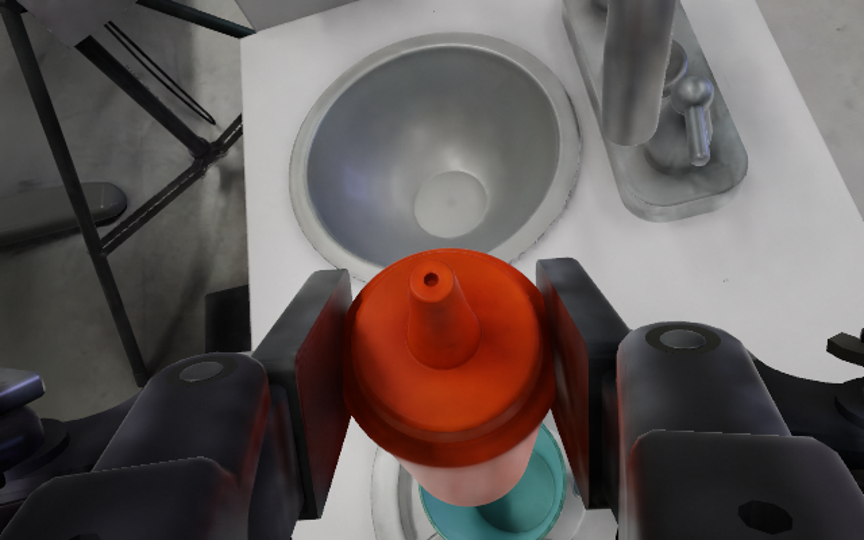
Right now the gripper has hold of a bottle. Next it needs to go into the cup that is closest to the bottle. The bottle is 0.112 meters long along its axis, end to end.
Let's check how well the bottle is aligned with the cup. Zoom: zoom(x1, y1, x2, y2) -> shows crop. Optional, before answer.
zoom(90, 50, 580, 540)
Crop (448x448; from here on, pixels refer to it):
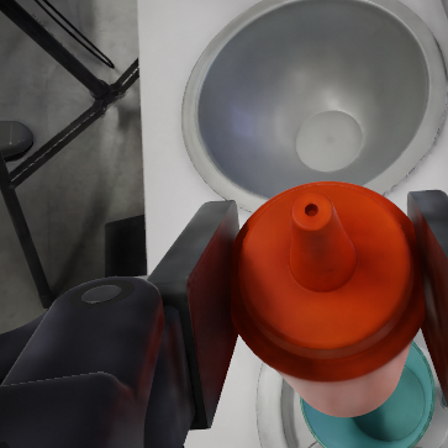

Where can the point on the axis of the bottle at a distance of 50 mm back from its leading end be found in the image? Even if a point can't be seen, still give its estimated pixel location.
(336, 319)

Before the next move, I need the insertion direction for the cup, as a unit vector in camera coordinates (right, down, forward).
[0.22, 0.37, 0.90]

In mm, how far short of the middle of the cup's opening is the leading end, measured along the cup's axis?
Can't tell exactly when looking along the axis: roughly 32 to 55 mm. A look from the side would help.

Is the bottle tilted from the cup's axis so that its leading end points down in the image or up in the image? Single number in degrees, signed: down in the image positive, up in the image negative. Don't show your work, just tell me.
2

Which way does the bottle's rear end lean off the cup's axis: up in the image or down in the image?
up

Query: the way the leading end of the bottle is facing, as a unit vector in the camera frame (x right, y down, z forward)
[0.09, 0.41, 0.91]

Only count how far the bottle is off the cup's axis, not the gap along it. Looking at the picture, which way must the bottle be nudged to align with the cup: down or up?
Down

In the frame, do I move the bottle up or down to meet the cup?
down

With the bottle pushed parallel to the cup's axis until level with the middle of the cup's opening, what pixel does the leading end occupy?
(362, 369)

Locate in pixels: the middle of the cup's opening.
(365, 390)

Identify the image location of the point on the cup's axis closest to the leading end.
(348, 381)

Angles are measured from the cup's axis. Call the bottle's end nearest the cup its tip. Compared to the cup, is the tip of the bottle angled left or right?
Left.

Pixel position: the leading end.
(344, 356)
